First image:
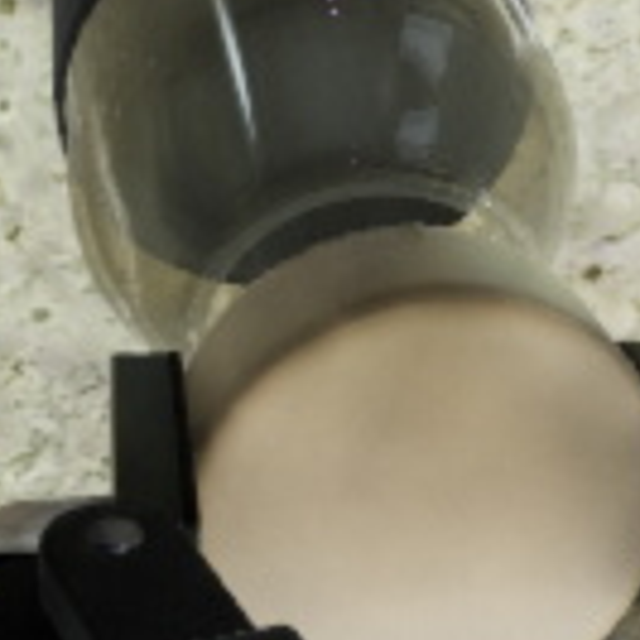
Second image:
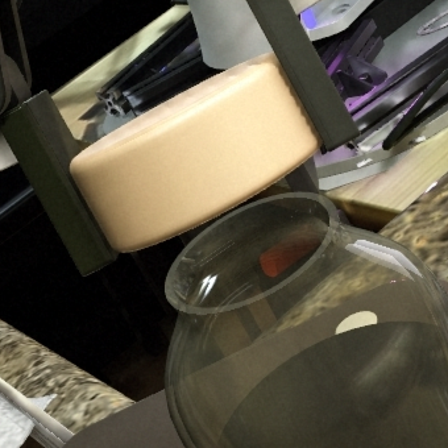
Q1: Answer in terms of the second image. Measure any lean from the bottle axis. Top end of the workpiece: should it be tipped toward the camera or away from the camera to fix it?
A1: toward
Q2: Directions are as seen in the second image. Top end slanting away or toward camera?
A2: away
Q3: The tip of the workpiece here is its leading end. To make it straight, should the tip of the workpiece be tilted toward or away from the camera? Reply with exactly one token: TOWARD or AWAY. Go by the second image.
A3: AWAY
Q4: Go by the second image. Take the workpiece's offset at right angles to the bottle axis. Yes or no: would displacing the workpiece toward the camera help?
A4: No
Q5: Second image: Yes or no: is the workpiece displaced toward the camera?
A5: Yes
